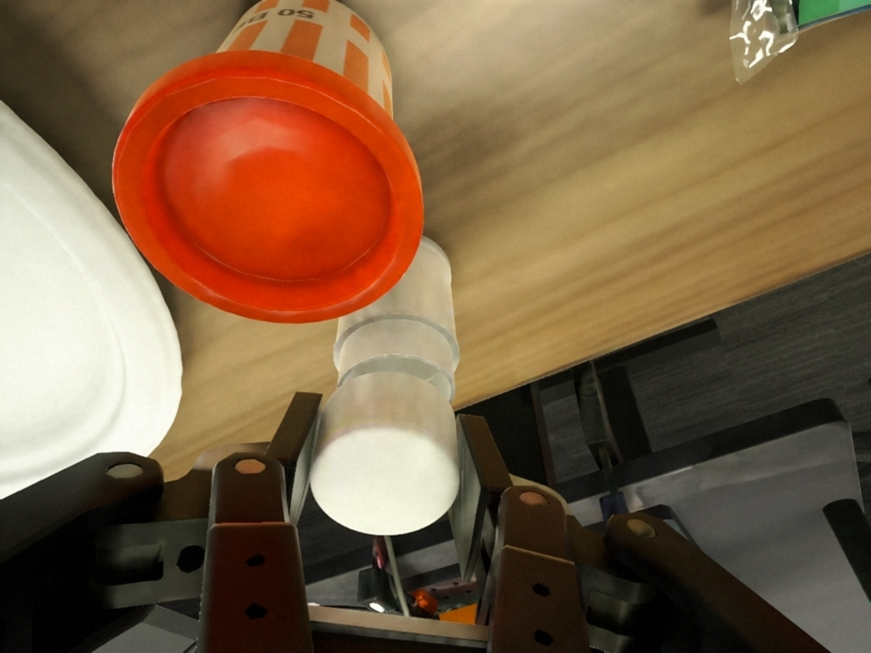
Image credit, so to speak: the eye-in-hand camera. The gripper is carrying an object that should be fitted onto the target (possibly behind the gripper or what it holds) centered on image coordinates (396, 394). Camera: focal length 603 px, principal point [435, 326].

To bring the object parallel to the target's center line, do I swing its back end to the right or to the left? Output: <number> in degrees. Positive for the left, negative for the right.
-1

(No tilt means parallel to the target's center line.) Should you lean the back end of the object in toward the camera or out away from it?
away

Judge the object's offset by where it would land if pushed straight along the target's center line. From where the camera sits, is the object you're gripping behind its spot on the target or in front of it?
Behind

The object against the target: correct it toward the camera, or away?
toward the camera
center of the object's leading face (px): [388, 426]
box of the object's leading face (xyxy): [320, 370, 455, 476]
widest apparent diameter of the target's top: 118 px
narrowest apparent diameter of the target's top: 74 px
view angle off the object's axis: 40 degrees
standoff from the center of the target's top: 8.7 mm
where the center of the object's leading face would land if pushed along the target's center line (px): [389, 397]
